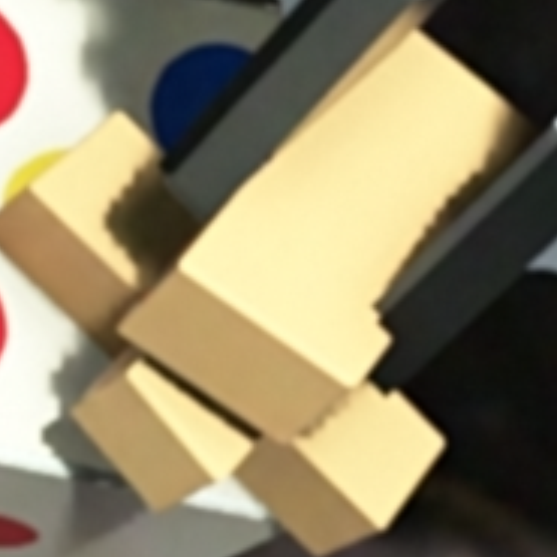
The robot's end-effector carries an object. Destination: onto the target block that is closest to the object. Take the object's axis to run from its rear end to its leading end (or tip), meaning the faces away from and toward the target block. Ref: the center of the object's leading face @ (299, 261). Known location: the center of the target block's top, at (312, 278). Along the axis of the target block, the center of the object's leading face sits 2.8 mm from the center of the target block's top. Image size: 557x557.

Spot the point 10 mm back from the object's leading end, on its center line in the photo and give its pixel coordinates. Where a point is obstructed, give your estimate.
(346, 217)
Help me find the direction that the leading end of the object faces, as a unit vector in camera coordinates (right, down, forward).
[-0.49, 0.35, 0.80]
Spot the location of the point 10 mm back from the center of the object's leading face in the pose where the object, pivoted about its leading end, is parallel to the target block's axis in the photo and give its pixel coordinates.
(348, 231)
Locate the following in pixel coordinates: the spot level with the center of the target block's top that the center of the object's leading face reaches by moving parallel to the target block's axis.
(286, 270)
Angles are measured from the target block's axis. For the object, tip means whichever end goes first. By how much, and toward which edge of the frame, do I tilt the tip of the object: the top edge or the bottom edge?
7° toward the top edge
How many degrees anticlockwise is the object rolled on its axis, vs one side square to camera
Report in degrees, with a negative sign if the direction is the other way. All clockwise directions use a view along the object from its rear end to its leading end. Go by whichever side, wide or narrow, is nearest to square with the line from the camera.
7
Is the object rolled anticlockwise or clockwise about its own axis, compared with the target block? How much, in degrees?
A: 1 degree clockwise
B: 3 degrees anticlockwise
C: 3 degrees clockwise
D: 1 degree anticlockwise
B
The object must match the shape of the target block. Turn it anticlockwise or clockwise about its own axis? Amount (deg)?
Clockwise, 3 degrees
